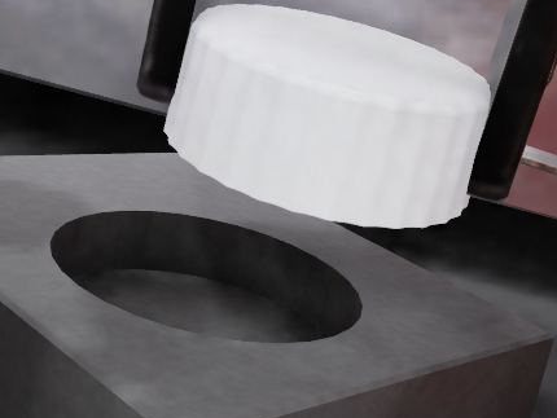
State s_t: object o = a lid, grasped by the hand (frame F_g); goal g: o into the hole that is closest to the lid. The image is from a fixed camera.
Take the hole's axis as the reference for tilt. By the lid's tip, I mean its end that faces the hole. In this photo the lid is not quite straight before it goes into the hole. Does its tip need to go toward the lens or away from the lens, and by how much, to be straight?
Toward the lens, 5.4°
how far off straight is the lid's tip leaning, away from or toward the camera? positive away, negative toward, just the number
+5.4°
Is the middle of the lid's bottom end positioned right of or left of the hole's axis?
right
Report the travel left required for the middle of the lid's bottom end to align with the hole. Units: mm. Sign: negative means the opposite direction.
13.0
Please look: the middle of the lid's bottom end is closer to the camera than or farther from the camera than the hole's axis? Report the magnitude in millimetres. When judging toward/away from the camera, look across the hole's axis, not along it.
farther, 3.4 mm
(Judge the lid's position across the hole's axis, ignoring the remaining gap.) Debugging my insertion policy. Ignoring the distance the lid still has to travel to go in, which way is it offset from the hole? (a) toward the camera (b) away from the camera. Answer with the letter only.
b
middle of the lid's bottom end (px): (316, 158)
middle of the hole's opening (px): (208, 268)
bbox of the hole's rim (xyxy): [50, 210, 361, 342]
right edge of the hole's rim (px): (362, 306)
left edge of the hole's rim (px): (55, 231)
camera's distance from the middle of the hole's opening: 18.1 cm
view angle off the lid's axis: 71.2 deg
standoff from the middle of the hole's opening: 21.7 mm
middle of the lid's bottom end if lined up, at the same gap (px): (238, 144)
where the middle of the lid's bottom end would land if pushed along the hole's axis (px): (285, 280)
